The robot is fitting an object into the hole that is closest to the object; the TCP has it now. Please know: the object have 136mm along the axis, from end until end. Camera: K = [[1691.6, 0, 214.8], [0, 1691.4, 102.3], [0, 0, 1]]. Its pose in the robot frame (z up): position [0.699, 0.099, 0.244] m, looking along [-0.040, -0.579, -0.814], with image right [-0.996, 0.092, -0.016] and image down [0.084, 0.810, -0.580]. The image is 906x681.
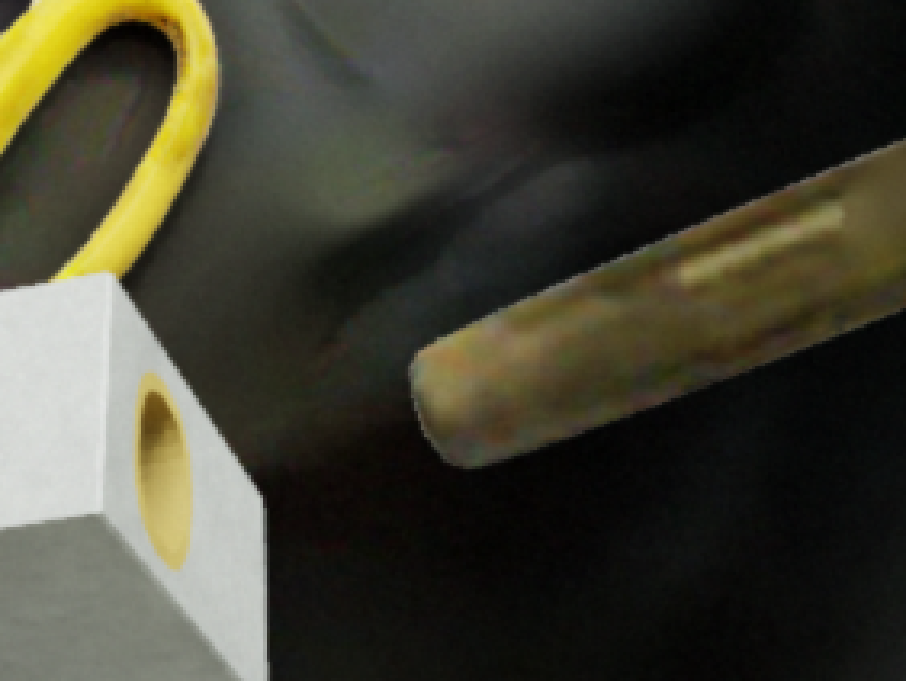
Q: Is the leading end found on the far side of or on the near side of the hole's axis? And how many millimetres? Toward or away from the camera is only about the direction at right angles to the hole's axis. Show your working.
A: Leading end at [427, 416], hole at [163, 469]
Gap along the axis ≈ 30.7 mm
Pushed straight in, it lands at [125, 465]
Its miss has a component of 37.9 px to the near side
Scale that way ≈ 3.1 px/mm
Offset = 37.9 / 3.1 = 12.2 mm
So: near side, 12.2 mm

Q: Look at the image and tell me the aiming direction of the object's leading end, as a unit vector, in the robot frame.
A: [0.88, 0.09, -0.46]

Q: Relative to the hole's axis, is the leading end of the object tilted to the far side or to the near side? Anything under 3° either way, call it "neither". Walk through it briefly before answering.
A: If it were straight, the object would be seen about 81° from end-on
It's seen about 76° from end-on
Its tail end leans 81 - 76 = 5° to the near side, so its leading end points to the far side
So: far side

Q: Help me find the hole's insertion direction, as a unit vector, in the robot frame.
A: [0.95, -0.06, -0.30]

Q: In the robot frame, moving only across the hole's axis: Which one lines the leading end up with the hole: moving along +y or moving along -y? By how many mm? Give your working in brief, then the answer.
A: Move toward the bottom of the picture ≈ 1.0 mm, along [-0.07, 0.91, -0.40]
Move to the far side ≈ 12.2 mm, along [-0.30, -0.40, -0.87]
y: 1.0 × 0.91 + 12.2 × -0.4 = -4.0 mm
So: -y, 4.0 mm

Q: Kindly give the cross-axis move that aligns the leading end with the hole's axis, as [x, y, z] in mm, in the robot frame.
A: [-3.7, -4.0, -11.0]

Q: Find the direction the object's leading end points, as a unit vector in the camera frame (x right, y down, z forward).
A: [-0.86, 0.42, 0.29]

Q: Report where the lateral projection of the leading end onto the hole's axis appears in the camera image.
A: [447, 423]

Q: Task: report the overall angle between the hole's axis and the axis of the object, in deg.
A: 13°

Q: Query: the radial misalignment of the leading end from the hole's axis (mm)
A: 12.3 mm
